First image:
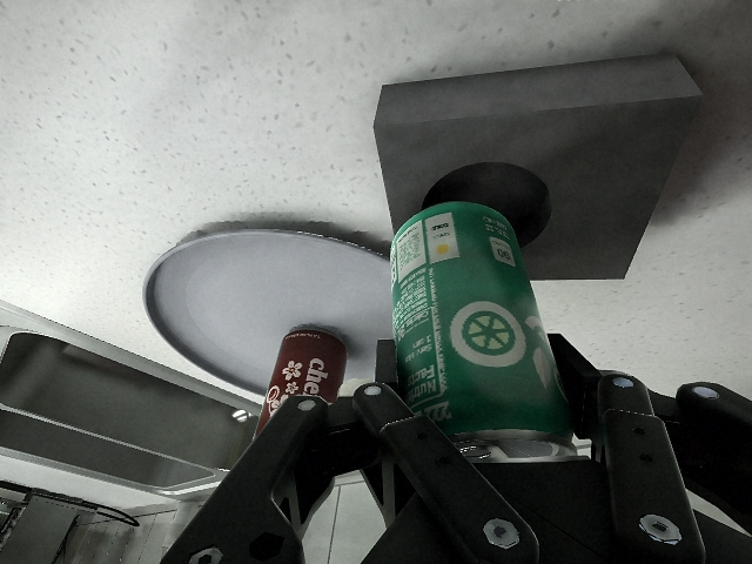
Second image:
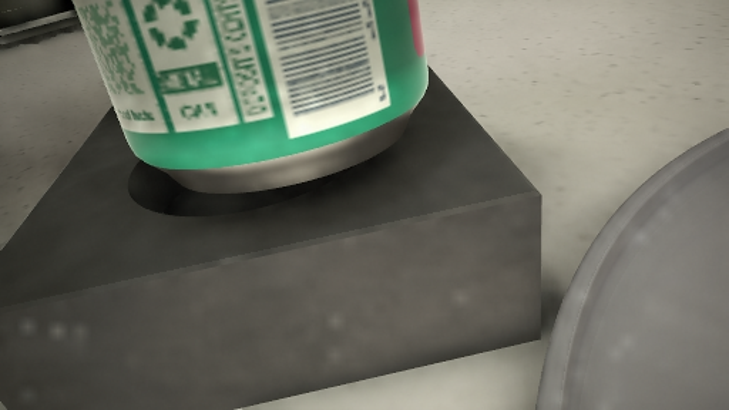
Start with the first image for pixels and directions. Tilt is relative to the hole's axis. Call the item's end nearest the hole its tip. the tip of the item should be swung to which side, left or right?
right

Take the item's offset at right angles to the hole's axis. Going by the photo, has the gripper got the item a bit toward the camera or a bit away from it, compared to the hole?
A bit away from the camera, 9.2 mm.

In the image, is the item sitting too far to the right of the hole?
No

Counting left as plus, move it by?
-15.9 mm

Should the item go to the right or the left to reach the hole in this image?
The right
